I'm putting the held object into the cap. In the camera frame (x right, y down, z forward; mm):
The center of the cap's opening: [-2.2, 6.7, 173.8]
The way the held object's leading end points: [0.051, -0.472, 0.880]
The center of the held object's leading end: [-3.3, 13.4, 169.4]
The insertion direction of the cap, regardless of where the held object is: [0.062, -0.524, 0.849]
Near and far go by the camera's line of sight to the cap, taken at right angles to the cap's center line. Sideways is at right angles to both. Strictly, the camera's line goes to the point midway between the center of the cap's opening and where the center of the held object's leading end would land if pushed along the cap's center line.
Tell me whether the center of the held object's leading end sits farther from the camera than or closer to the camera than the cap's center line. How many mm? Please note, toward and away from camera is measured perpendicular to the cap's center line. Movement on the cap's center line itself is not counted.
3 mm farther
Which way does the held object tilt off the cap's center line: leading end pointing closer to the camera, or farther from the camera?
Farther
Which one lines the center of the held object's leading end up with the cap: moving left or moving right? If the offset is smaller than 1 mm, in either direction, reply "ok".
ok
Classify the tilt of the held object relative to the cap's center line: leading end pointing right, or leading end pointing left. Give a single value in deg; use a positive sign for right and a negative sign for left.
0
